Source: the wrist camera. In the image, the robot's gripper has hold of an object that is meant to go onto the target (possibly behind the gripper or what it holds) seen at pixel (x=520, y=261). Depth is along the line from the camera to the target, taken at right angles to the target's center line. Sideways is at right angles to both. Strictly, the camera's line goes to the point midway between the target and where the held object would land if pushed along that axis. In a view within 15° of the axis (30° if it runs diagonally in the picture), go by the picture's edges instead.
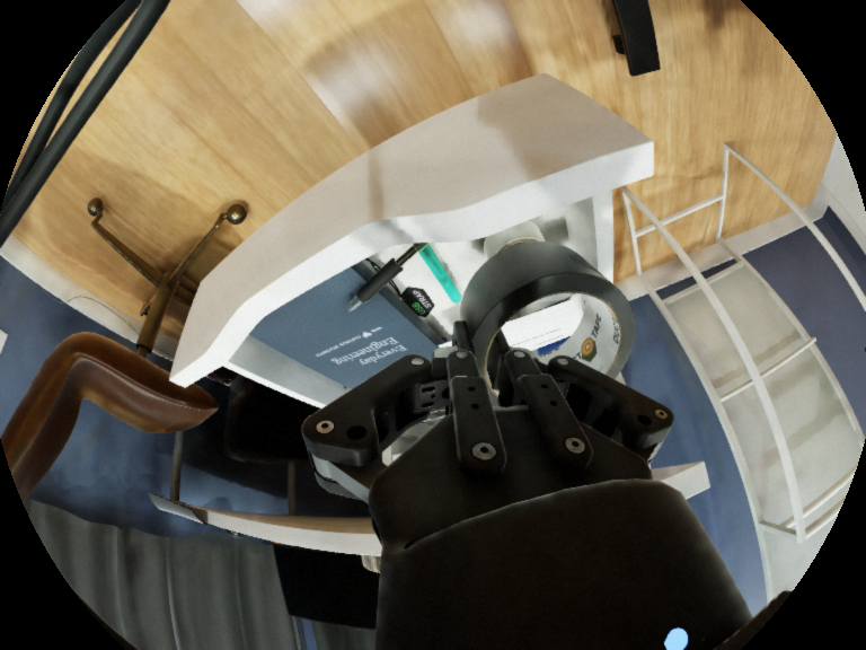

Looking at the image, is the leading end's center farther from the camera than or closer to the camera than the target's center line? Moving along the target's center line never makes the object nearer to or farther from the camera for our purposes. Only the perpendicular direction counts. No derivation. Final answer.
closer
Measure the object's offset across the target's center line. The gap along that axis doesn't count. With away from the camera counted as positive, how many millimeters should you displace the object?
5.3 mm
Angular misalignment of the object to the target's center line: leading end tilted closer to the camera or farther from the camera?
farther
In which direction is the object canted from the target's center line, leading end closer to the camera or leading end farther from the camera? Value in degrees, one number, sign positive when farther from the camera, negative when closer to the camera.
24
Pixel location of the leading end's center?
[532, 311]
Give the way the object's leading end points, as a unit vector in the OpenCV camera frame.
[-0.01, -0.54, 0.84]
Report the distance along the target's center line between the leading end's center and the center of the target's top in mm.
48.4 mm
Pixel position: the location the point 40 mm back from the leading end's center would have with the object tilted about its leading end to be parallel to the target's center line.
[550, 365]
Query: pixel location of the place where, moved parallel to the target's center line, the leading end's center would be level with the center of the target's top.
[513, 259]
